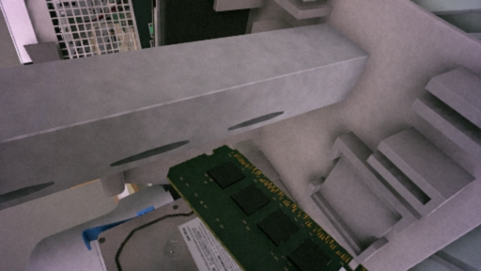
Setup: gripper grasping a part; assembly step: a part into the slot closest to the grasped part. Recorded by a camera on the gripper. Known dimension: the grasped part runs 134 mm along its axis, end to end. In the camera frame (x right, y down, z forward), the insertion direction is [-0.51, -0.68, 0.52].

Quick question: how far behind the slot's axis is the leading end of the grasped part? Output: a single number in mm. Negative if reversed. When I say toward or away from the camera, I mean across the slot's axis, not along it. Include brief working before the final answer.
Leading end at (197, 156), slot at (153, 152)
Gap along the axis ≈ 14.0 mm
Pushed straight in, it lands at (182, 131)
Its miss has a component of 4.6 px toward the viewer
Scale that way ≈ 1.53 px/mm
Offset = 4.6 / 1.53 = 3.0 mm
So: -3.0

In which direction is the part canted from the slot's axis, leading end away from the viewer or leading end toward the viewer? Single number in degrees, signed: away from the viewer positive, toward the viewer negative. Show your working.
If it were straight, the part would be seen about 58° from end-on
It's seen about 58° from end-on
Its back end leans 58 - 58 = 0°
So: 0

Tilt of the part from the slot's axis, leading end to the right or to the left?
Left
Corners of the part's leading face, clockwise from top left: (165, 168), (225, 144), (225, 146), (165, 171)
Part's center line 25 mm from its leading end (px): (241, 202)
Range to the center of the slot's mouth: 12.6 cm
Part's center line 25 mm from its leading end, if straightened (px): (231, 210)
